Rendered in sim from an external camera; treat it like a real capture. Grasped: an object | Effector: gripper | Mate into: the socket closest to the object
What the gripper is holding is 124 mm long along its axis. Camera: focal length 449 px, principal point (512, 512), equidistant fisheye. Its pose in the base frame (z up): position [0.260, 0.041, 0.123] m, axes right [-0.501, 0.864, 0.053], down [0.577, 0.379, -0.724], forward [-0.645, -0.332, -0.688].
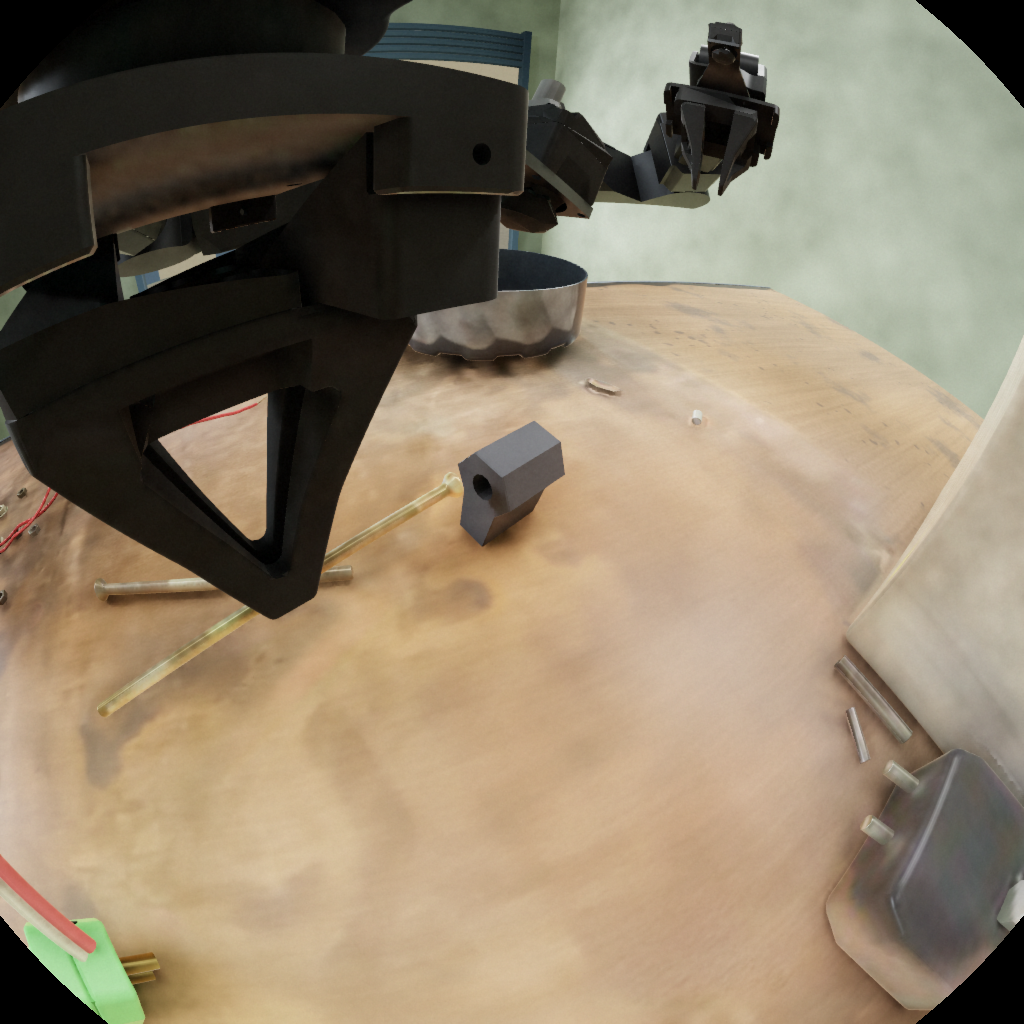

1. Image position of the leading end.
(456, 483)

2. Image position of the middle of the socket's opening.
(482, 487)

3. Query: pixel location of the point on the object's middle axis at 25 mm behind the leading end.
(388, 524)

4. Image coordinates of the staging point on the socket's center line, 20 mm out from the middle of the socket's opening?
(434, 517)

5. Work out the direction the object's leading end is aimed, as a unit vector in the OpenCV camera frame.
[0.71, -0.48, 0.51]

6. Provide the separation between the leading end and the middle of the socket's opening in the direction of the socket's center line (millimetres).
9.4

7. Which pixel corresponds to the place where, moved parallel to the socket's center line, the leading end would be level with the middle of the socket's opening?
(478, 470)

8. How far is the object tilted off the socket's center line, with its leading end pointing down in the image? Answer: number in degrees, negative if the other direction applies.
0

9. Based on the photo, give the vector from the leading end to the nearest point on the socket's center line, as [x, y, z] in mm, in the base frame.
[0.4, 1.7, -6.0]

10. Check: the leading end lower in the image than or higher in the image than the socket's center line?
Higher

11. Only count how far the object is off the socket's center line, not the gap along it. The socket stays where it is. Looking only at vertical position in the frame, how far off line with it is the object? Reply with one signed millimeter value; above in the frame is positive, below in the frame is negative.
+5.2 mm

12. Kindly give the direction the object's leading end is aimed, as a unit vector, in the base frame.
[-0.96, 0.26, 0.03]

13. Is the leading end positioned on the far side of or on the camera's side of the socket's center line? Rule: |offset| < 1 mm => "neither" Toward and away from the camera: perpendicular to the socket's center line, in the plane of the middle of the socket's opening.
Camera's side

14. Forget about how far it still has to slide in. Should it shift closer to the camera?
No

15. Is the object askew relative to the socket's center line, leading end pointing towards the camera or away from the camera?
Towards

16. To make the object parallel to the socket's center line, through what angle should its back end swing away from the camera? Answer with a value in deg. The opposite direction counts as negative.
-3

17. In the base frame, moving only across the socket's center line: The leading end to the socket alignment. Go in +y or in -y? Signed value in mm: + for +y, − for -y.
+1.7

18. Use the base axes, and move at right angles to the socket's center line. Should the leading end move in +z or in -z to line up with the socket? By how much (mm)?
6.0 mm -z
